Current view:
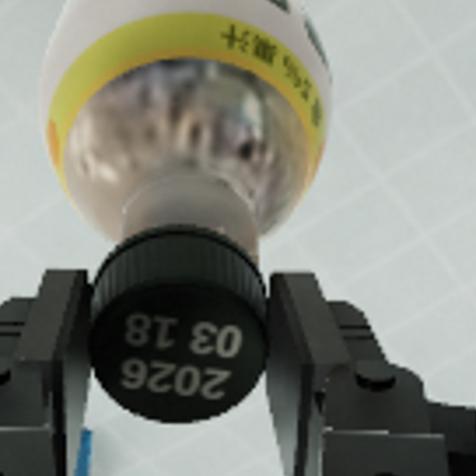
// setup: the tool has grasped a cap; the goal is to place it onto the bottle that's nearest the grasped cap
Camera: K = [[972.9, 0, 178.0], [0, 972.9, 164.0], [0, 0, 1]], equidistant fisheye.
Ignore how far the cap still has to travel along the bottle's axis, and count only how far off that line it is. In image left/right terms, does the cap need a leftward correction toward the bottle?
No

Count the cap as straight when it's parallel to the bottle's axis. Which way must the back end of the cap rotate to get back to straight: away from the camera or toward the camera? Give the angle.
Away from the camera, 9°
